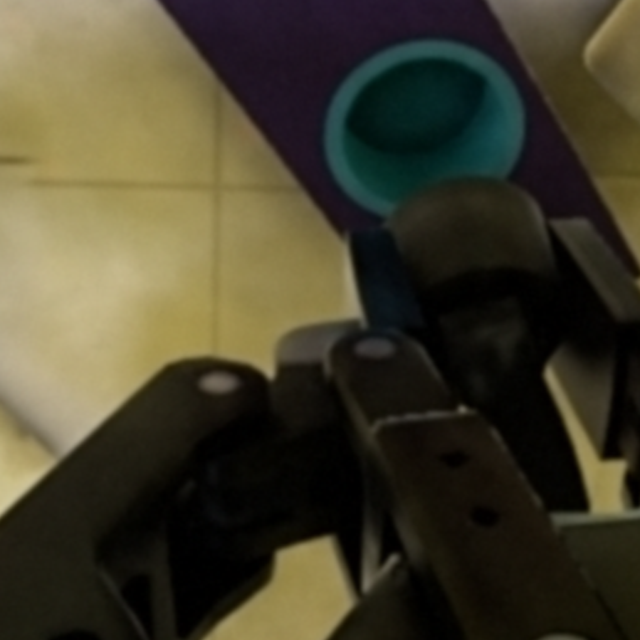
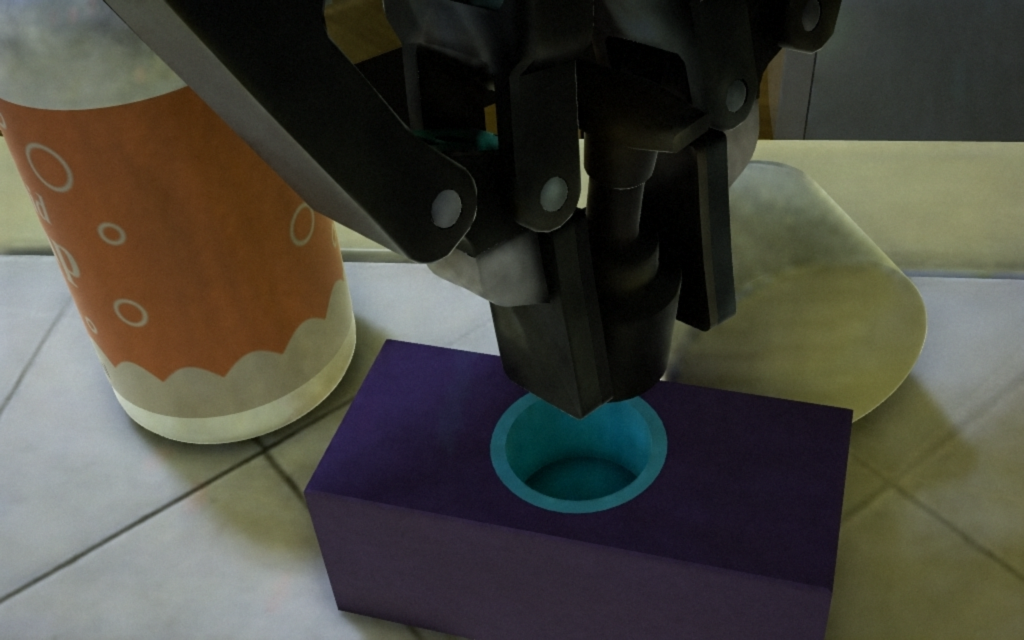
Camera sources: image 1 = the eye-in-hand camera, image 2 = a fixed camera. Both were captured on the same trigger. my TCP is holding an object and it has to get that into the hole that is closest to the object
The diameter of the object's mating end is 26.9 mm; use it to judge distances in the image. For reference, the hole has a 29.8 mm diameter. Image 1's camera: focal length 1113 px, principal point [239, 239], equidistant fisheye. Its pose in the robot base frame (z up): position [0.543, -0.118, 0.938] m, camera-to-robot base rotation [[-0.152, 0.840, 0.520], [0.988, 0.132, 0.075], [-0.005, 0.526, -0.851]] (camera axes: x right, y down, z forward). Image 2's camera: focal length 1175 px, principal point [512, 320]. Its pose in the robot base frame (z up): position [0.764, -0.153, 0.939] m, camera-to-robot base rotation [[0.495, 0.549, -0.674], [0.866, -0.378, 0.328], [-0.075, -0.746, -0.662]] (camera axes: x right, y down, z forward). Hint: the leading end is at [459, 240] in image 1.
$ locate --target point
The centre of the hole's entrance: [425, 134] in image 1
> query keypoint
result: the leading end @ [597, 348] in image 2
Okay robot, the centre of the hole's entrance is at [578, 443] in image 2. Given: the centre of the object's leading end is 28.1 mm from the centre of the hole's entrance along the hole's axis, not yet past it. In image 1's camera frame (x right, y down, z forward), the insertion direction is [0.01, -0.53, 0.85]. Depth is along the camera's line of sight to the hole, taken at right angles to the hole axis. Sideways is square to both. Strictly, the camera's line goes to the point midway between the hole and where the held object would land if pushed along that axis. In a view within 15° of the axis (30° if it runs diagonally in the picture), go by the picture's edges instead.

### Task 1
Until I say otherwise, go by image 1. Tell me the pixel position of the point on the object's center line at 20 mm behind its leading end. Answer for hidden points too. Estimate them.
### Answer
[484, 330]
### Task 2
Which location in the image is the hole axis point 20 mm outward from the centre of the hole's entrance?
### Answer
[442, 189]
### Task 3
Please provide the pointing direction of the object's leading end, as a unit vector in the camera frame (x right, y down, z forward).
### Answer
[-0.03, -0.65, 0.76]
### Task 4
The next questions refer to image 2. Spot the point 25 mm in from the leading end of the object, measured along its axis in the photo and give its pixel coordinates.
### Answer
[612, 249]
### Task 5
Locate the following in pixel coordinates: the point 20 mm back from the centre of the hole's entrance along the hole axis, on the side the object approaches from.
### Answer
[574, 371]
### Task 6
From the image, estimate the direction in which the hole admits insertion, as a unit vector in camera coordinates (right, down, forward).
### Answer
[0.07, 0.75, 0.66]
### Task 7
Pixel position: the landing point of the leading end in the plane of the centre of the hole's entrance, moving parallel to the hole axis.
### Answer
[600, 450]
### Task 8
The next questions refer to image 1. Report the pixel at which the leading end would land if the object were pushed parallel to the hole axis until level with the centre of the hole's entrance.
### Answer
[434, 157]
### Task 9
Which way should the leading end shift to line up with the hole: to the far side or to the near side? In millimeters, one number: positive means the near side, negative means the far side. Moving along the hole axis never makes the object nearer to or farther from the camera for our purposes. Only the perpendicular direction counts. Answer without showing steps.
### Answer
5.0
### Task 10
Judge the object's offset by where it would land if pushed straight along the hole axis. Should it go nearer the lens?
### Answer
Yes
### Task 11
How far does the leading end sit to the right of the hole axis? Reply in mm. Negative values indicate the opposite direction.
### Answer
0.2
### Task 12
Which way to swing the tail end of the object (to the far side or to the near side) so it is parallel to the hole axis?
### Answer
near side
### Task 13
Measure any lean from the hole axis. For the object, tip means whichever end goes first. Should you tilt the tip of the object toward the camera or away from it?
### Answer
away
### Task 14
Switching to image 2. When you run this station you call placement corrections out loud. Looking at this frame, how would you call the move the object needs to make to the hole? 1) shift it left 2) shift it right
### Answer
1
